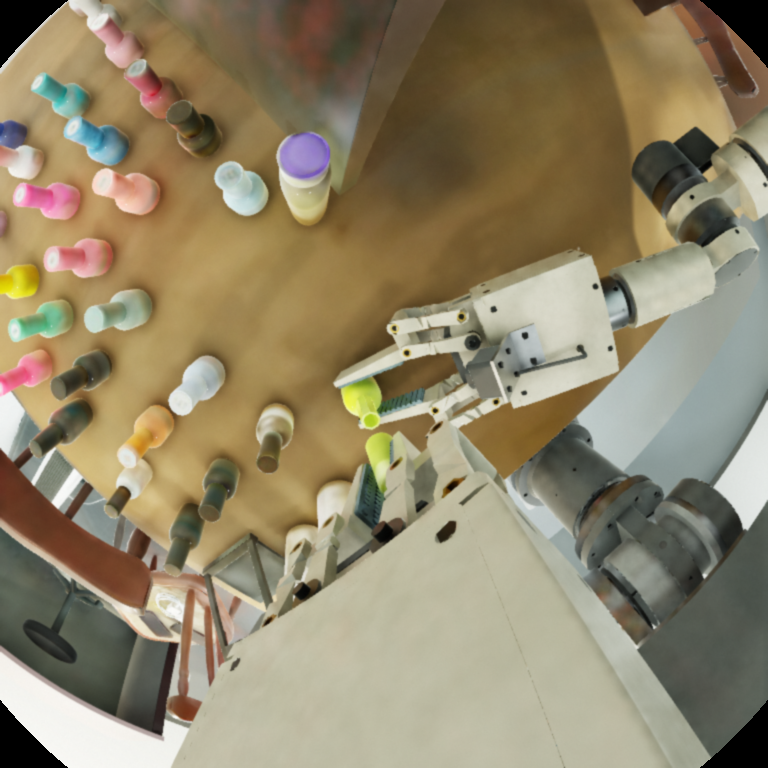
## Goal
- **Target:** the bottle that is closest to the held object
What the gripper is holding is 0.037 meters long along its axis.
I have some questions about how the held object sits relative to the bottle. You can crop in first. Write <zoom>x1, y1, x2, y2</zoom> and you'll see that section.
<zoom>330, 380, 430, 480</zoom>
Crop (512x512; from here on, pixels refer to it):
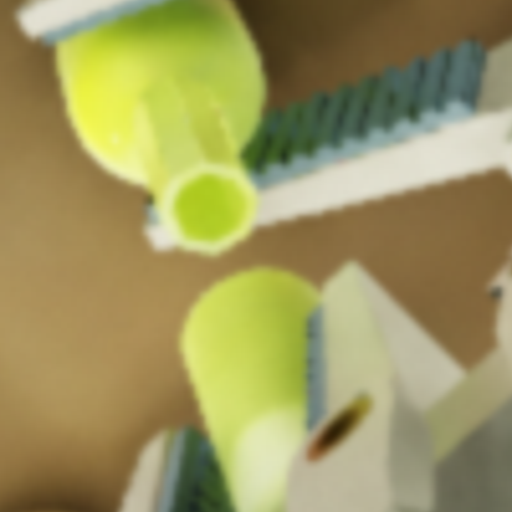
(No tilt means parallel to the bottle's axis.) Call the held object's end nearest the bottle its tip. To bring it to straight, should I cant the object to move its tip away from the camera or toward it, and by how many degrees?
Tip away from the camera, 3°
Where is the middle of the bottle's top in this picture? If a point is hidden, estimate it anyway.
(209, 209)
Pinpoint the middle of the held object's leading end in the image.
(256, 331)
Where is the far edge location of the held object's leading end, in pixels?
(277, 389)
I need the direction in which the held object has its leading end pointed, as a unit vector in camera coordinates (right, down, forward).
[-0.23, -0.36, 0.90]
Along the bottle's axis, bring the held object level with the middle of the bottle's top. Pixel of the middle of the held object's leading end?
(209, 206)
